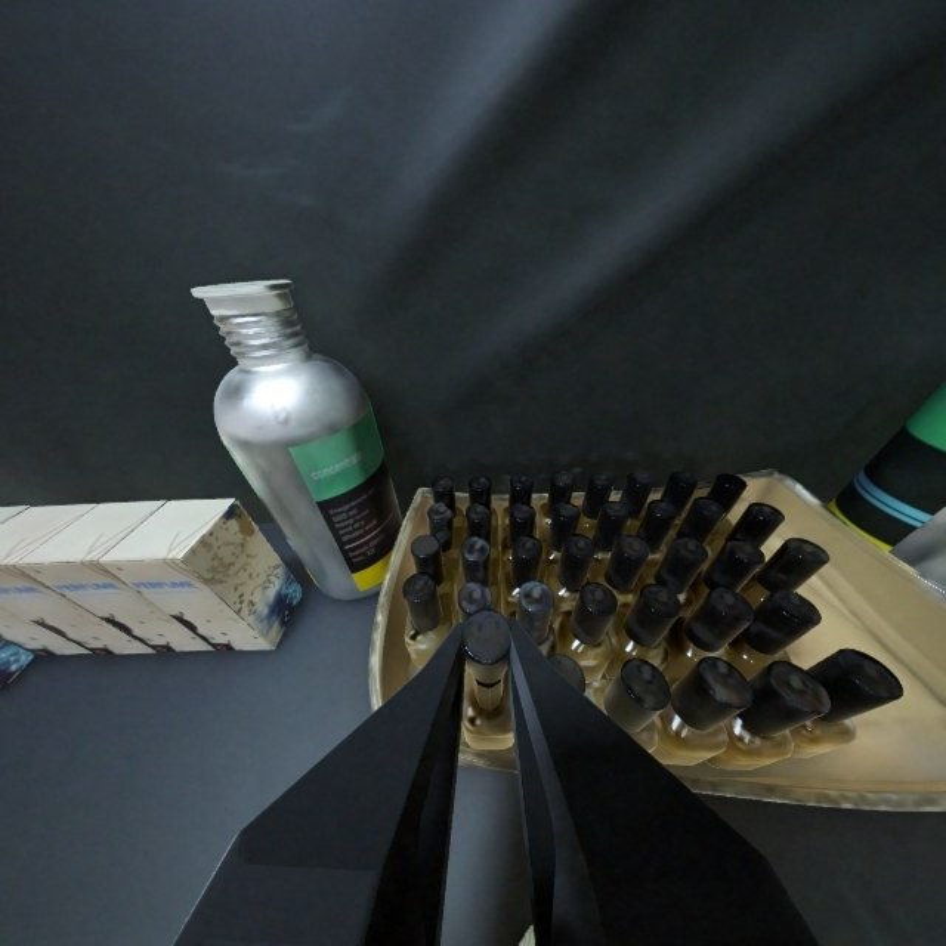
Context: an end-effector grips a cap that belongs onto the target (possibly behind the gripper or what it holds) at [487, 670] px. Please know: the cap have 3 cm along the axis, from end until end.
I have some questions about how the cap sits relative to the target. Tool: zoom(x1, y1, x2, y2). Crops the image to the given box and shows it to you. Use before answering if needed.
zoom(420, 590, 570, 740)
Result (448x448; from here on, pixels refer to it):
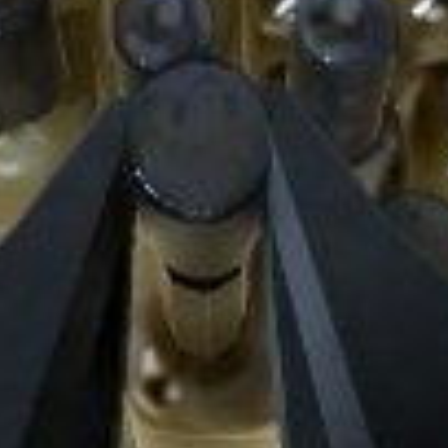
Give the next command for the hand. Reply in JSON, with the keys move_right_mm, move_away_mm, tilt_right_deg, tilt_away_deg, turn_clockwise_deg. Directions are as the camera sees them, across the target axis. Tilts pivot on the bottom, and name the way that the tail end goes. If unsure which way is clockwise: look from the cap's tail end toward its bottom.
{"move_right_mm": -0.1, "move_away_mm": -2.6, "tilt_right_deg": 0, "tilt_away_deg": 8, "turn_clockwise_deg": 0}
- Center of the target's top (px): x=202, y=238
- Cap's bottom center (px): x=201, y=203
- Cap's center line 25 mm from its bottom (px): x=198, y=145
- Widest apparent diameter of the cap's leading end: 146 px
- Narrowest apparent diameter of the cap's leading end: 125 px
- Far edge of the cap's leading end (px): x=198, y=134
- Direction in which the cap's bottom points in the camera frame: [0.05, 0.70, 0.71]
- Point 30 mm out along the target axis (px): x=197, y=127
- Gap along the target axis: 3.5 mm
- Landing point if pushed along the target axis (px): x=202, y=215
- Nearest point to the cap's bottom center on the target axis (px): x=201, y=227
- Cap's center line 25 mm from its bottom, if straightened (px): x=198, y=108
